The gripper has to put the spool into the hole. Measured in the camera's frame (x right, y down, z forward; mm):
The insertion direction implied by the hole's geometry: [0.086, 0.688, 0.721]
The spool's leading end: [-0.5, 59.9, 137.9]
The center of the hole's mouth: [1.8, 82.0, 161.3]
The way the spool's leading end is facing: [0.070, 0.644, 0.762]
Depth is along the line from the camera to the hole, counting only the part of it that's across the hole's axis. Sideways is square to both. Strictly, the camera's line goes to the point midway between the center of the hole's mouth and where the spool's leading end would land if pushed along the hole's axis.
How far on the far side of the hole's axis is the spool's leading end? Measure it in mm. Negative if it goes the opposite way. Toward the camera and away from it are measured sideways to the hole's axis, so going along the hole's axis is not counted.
0

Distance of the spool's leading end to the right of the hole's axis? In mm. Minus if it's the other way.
0

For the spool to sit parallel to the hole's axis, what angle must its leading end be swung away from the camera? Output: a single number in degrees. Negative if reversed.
-4
